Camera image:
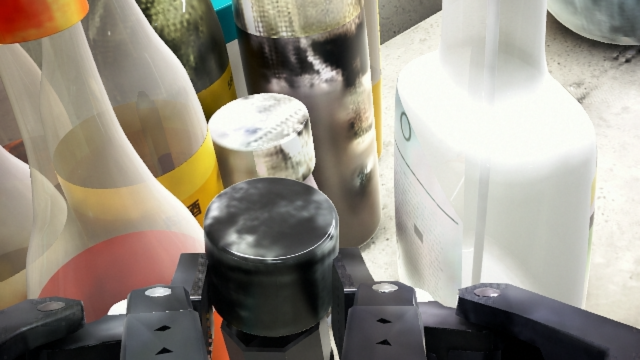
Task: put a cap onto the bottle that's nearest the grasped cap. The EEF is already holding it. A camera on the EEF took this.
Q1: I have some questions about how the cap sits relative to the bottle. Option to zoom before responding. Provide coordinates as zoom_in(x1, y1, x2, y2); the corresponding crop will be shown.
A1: zoom_in(170, 140, 390, 360)
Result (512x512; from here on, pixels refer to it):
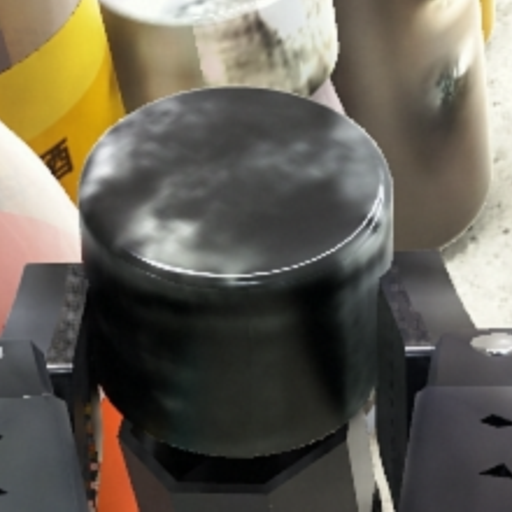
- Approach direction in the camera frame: [0.11, 0.79, 0.61]
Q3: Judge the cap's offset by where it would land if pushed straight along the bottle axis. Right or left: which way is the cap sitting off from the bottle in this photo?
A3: right
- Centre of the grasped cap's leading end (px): x=240, y=343
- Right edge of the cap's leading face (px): x=387, y=322
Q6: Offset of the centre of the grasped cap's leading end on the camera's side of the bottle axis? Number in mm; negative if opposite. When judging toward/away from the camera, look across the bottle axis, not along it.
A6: -0.4
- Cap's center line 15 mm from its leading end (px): x=236, y=243
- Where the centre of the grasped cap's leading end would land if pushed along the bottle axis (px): x=251, y=395
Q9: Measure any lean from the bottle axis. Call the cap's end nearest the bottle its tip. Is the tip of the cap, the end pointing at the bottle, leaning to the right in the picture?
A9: No
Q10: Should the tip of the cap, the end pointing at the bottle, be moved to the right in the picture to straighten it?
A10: Yes
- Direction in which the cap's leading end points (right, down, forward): [-0.01, 0.80, 0.60]
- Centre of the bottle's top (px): x=239, y=401
